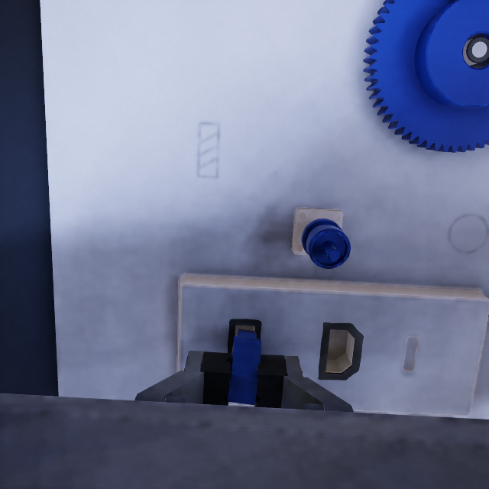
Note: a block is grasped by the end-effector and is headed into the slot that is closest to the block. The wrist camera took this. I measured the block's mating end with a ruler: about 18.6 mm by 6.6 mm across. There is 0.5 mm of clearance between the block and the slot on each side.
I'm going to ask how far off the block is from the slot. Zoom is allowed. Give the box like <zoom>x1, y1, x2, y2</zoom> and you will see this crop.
<zoom>200, 310, 300, 410</zoom>
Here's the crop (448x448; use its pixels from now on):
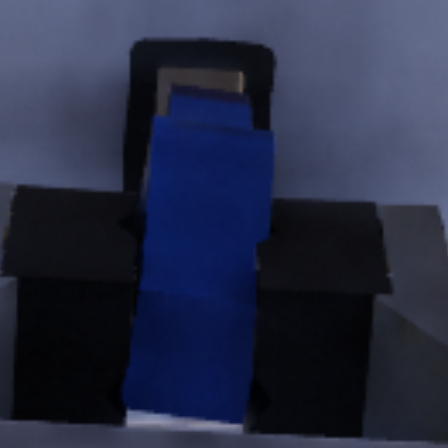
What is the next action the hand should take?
Twist the block 6° counterclockwise, as seen from its tail end. Shift the block 1 mm to the far side. Then slide it straight in.
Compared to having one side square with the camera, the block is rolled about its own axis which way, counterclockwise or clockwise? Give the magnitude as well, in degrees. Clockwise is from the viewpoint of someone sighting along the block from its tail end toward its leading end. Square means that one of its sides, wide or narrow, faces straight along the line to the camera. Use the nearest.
Clockwise, 9°
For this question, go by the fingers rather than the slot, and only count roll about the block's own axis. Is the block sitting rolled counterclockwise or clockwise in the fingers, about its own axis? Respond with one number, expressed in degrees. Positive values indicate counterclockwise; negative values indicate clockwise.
-5
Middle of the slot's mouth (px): [195, 173]
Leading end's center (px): [193, 189]
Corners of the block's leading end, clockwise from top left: [171, 82], [250, 93], [215, 292], [138, 281]
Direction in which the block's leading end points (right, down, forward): [0.00, -0.25, 0.97]
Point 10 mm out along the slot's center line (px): [195, 229]
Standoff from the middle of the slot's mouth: 4 mm
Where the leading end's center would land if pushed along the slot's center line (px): [193, 166]
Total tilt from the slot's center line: 1°
